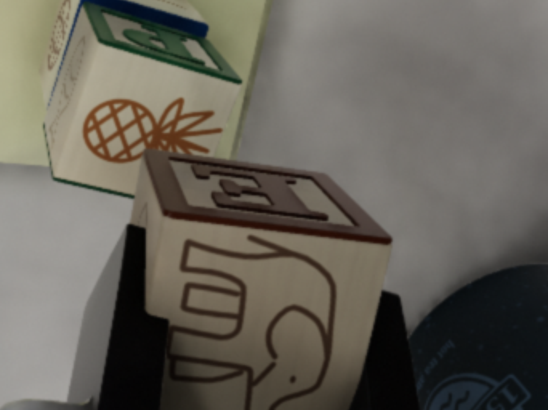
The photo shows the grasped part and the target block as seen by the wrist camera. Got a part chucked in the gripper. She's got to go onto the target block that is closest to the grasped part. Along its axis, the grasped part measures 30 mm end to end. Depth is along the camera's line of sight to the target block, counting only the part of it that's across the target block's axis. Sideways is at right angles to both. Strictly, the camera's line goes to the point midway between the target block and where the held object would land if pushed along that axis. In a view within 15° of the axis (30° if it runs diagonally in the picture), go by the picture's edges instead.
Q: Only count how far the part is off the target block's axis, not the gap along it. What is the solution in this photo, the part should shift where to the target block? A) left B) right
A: A
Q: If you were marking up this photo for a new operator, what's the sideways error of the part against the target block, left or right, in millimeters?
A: Right, 2.1 mm
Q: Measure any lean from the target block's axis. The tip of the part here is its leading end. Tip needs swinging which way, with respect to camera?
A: Toward the camera.
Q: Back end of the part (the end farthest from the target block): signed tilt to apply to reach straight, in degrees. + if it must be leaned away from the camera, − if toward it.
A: 10°
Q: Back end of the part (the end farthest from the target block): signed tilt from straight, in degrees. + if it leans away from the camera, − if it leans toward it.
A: -10°
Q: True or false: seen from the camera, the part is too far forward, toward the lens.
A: False
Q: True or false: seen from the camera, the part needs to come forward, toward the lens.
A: True
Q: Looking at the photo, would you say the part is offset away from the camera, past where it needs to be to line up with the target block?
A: Yes
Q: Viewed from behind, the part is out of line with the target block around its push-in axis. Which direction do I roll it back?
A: Clockwise
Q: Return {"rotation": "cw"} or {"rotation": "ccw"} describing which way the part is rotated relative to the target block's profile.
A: {"rotation": "ccw"}
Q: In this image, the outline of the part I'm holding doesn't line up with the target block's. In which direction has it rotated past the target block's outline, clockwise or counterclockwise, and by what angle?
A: Counterclockwise, 9°.
